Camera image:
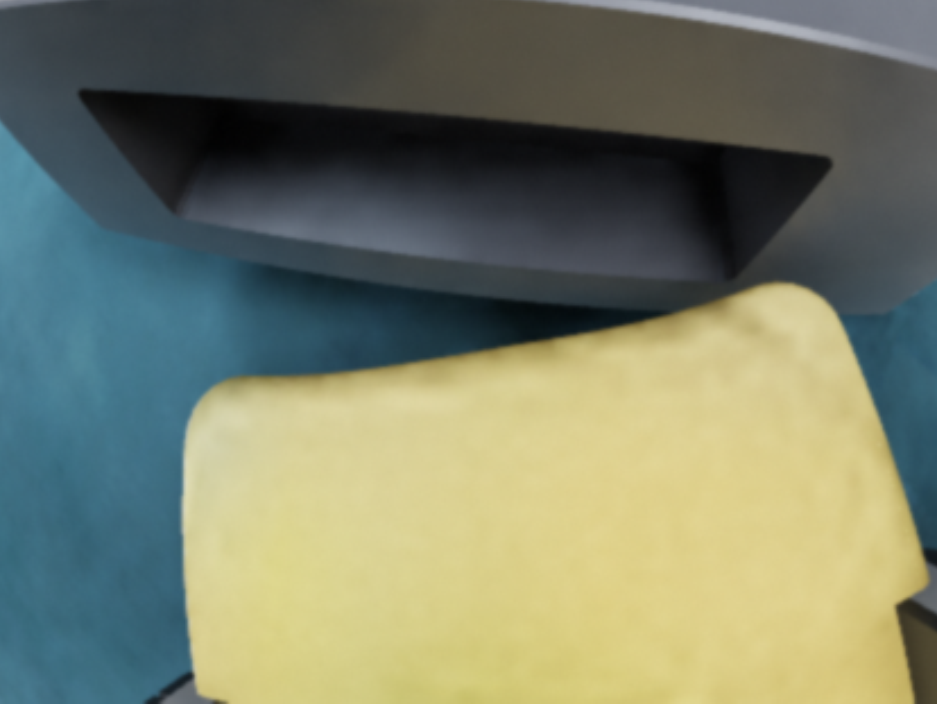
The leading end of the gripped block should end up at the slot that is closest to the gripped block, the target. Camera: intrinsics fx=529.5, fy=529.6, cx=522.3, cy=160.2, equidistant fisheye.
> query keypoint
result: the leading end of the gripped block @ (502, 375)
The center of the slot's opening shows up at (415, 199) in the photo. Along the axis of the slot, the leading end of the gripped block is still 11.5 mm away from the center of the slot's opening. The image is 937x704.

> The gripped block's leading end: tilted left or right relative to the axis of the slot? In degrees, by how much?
14 deg left
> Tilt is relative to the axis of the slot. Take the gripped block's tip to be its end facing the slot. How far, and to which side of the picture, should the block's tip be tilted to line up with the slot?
14° to the right
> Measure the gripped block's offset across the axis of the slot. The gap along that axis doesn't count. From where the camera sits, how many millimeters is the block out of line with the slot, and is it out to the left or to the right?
12.0 mm, to the right
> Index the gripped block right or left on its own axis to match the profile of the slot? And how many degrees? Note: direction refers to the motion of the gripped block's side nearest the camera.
9 deg right
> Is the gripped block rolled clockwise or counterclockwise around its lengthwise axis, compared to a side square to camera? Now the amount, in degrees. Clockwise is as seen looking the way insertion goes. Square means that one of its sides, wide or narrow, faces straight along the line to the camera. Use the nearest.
6 deg counterclockwise
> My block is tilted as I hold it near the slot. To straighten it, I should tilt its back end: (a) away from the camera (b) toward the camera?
a
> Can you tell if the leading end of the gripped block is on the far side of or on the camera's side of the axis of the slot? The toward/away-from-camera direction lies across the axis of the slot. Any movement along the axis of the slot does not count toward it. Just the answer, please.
far side
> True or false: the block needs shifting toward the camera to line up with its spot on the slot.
True
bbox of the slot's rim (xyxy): [72, 88, 839, 282]
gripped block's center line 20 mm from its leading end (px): (531, 540)
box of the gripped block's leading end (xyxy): [206, 266, 790, 424]
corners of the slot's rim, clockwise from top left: (72, 88), (839, 157), (731, 282), (176, 217)
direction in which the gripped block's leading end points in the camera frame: [-0.16, -0.75, 0.64]
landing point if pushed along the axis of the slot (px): (512, 287)
